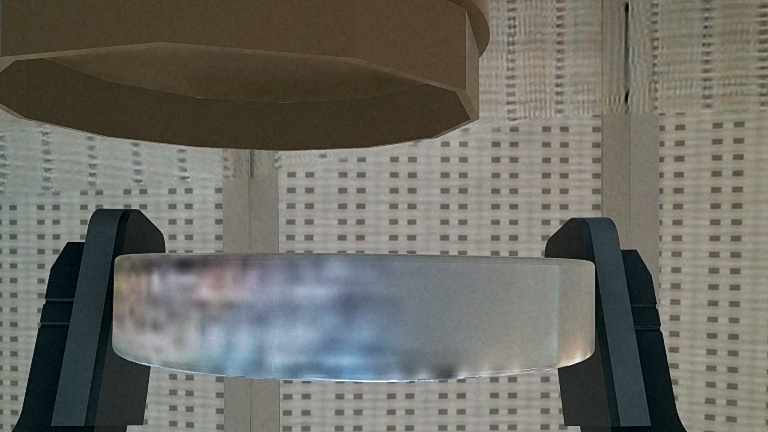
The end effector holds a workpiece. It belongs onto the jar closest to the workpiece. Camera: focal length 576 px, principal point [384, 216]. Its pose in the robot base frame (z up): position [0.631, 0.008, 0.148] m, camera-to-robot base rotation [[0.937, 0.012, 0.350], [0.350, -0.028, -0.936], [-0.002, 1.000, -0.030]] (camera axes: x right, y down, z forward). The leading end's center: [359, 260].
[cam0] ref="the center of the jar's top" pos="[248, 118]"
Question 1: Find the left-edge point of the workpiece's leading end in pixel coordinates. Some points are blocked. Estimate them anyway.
[126, 257]
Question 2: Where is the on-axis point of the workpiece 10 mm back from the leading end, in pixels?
[358, 314]
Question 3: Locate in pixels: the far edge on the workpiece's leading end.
[344, 263]
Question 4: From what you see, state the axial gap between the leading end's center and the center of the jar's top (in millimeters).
24.2 mm
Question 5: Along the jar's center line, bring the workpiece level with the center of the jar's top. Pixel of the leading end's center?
[359, 133]
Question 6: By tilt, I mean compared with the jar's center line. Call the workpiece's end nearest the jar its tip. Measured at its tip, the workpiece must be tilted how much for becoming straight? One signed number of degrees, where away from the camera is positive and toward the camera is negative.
-3.8°
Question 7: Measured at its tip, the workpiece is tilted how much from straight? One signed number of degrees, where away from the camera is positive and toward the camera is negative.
+3.8°
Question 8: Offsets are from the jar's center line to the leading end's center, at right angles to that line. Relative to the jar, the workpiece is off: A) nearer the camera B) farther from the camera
B
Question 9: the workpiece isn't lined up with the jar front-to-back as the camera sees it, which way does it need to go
forward, toward the camera
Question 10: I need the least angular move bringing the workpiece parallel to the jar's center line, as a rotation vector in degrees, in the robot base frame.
[4, 2, 0]
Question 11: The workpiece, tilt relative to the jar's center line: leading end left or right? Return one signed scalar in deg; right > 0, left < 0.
1.0
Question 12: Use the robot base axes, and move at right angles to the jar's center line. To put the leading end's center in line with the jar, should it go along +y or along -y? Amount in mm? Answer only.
+y, 6.6 mm
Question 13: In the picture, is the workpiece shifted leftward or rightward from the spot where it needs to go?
It's shifted rightward.
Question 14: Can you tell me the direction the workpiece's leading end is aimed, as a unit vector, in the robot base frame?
[0.03, -0.06, -1.00]
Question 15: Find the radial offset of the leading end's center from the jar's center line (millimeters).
22.6 mm
